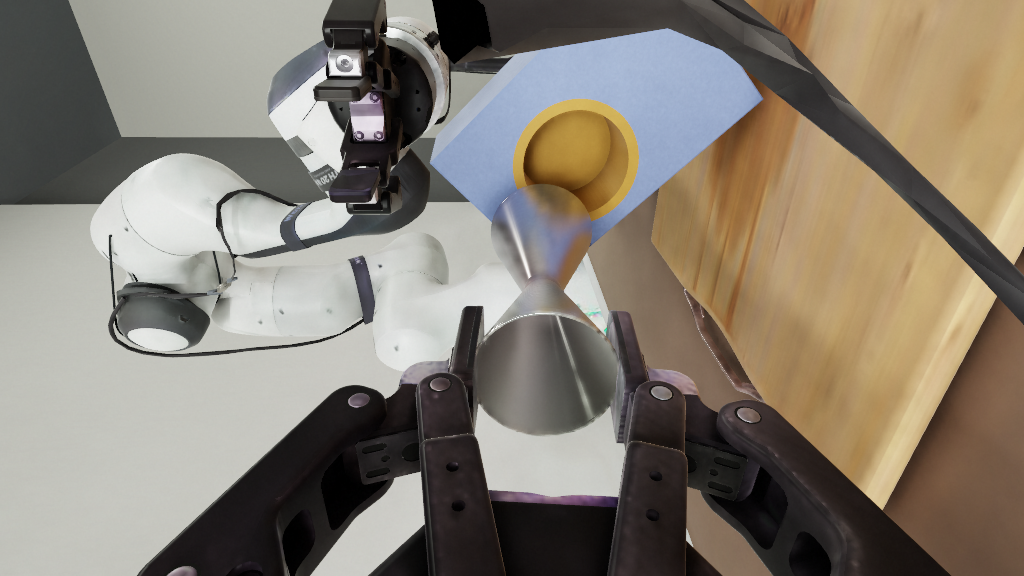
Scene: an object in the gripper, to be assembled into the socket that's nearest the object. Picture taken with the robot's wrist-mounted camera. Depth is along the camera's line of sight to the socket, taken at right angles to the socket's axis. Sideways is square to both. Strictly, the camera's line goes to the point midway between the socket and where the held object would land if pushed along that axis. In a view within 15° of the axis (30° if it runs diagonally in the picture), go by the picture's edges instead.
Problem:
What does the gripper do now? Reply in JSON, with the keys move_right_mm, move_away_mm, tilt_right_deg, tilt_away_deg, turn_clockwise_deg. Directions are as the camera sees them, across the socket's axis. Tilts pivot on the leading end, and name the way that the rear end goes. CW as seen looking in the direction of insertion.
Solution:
{"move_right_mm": 27.5, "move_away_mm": -20.5, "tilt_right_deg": 5, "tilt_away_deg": 4, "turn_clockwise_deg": 0}
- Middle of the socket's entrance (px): (576,165)
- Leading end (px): (541,233)
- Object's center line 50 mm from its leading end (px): (542,277)
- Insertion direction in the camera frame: [-0.07, -0.47, 0.88]
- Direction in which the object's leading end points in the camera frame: [0.04, -0.44, 0.90]
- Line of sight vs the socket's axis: 18.6°
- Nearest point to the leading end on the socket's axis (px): (579,169)
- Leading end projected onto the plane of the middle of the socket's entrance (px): (539,227)
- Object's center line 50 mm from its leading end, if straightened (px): (556,281)
